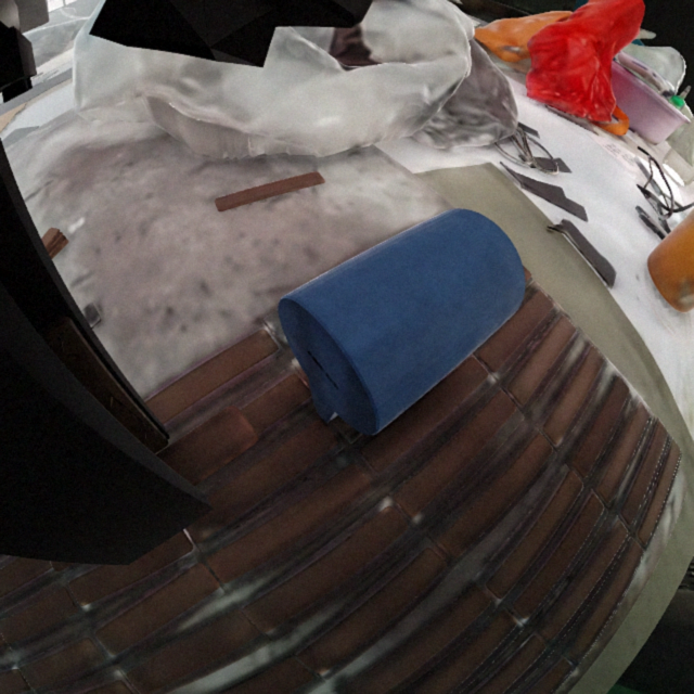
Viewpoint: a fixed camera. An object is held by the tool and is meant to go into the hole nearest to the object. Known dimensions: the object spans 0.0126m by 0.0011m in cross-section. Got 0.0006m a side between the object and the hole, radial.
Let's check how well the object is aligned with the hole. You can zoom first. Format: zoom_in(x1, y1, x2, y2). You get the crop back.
zoom_in(150, 240, 440, 530)
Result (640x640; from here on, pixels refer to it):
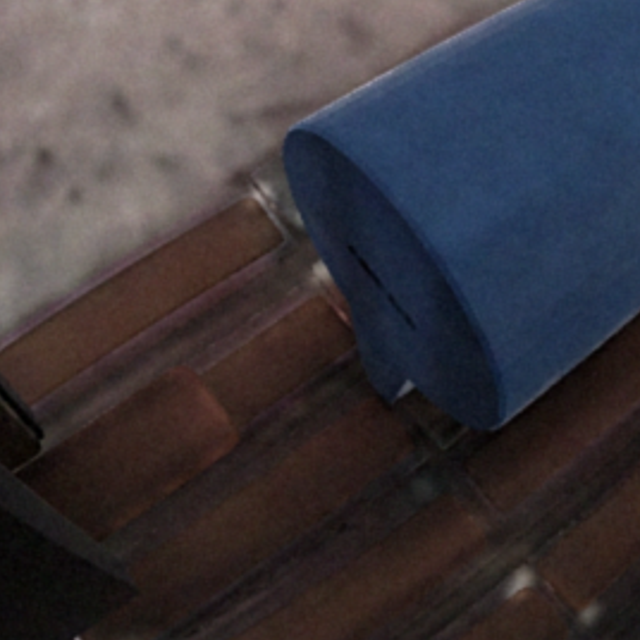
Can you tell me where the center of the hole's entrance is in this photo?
(381, 286)
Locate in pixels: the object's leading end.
(214, 395)
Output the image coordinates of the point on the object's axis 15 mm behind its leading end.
(100, 471)
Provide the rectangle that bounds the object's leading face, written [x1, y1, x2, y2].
[187, 359, 244, 435]
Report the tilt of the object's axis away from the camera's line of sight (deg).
84
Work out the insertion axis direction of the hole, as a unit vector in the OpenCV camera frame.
[0.78, -0.52, 0.34]
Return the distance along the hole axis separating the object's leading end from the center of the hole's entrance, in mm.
23
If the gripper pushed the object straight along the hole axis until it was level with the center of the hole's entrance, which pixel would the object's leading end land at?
(383, 281)
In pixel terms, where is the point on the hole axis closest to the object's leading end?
(216, 398)
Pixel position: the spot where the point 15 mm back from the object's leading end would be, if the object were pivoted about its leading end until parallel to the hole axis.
(102, 471)
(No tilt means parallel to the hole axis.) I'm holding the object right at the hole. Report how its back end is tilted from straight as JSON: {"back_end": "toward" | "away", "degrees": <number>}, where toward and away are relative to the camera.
{"back_end": "toward", "degrees": 6}
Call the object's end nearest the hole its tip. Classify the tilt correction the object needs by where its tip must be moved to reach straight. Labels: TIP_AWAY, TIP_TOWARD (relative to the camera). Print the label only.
TIP_TOWARD
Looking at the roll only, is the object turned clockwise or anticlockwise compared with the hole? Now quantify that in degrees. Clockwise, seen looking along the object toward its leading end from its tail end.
12° anticlockwise
